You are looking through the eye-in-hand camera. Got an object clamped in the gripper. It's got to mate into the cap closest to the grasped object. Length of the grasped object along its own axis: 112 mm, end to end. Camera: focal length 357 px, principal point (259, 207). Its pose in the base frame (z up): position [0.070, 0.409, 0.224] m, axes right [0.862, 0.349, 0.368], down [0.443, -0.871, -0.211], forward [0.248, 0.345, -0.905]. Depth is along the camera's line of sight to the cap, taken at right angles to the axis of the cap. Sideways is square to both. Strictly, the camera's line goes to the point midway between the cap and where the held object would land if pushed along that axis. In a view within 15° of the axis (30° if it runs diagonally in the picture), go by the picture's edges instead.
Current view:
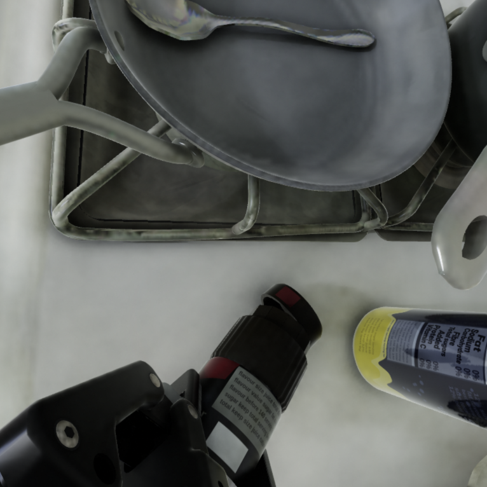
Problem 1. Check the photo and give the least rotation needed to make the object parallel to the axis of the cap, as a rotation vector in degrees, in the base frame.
[14, -8, -8]
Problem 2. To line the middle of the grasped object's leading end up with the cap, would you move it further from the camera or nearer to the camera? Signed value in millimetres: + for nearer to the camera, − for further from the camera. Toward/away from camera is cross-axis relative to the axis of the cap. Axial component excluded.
-19.7
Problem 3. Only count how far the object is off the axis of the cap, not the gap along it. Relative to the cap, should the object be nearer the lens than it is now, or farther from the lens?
Farther
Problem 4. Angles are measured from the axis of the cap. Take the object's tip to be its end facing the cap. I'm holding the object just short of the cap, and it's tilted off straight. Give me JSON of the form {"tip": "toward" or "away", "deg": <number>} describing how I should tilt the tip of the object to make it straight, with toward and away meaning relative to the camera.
{"tip": "toward", "deg": 13}
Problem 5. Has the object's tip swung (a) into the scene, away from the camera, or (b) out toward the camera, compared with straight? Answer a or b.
a
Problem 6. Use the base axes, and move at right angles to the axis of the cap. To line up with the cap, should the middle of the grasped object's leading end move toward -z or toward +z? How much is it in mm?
-z, 19.0 mm
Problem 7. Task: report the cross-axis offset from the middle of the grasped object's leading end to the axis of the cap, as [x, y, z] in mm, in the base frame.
[4.7, -2.7, -19.0]
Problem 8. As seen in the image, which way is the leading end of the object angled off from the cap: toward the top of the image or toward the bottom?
top
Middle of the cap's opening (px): (284, 322)
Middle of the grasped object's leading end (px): (280, 328)
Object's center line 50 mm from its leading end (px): (225, 415)
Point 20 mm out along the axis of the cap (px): (259, 344)
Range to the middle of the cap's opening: 22.4 cm
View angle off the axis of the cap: 73°
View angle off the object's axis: 62°
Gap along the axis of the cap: 9.9 mm
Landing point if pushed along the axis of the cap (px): (293, 317)
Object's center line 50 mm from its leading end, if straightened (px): (204, 398)
